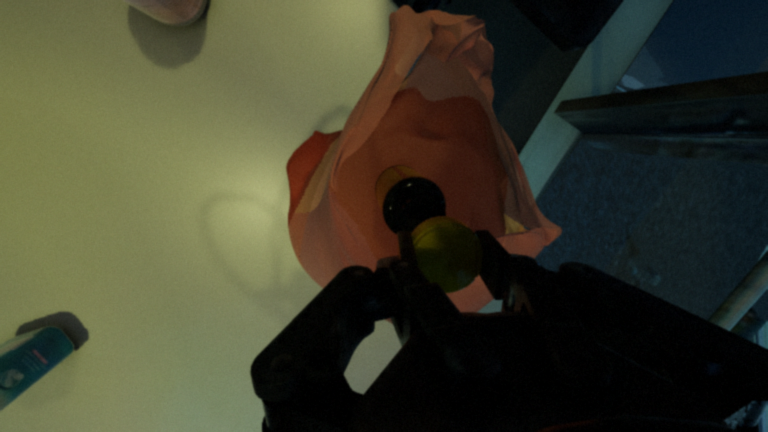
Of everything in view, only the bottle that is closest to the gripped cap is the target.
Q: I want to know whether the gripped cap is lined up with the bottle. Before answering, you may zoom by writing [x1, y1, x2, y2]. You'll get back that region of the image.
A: [350, 170, 490, 310]
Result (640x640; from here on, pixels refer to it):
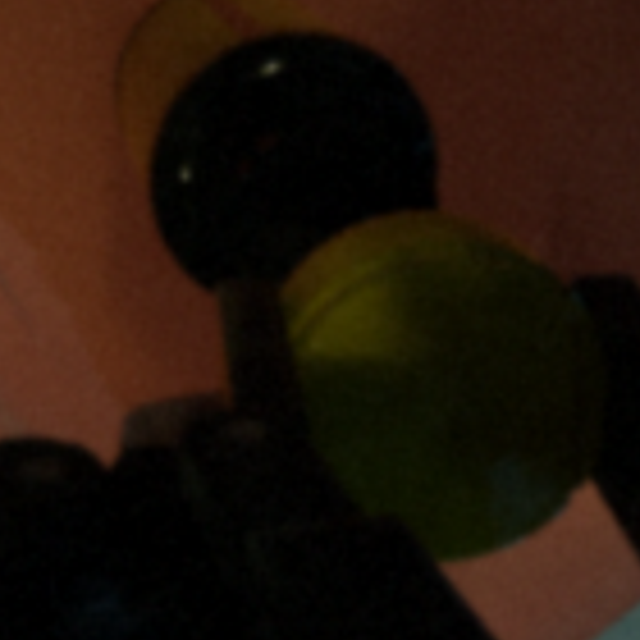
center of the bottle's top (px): (334, 226)
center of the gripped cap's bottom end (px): (416, 358)
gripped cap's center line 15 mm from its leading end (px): (442, 414)
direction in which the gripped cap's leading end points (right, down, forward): [-0.02, -0.33, 0.95]
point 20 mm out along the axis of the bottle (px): (369, 270)
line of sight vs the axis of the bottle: 22 degrees
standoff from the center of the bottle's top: 34.8 mm
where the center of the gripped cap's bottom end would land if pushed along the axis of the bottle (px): (348, 268)
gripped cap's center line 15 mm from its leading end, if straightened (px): (454, 409)

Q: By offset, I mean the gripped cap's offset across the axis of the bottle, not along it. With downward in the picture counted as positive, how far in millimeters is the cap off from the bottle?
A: +6.8 mm

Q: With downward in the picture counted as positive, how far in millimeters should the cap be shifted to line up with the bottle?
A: -6.8 mm

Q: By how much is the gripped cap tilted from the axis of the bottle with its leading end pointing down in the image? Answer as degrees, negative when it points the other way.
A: -2

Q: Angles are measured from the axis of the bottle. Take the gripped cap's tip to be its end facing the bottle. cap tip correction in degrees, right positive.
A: -5
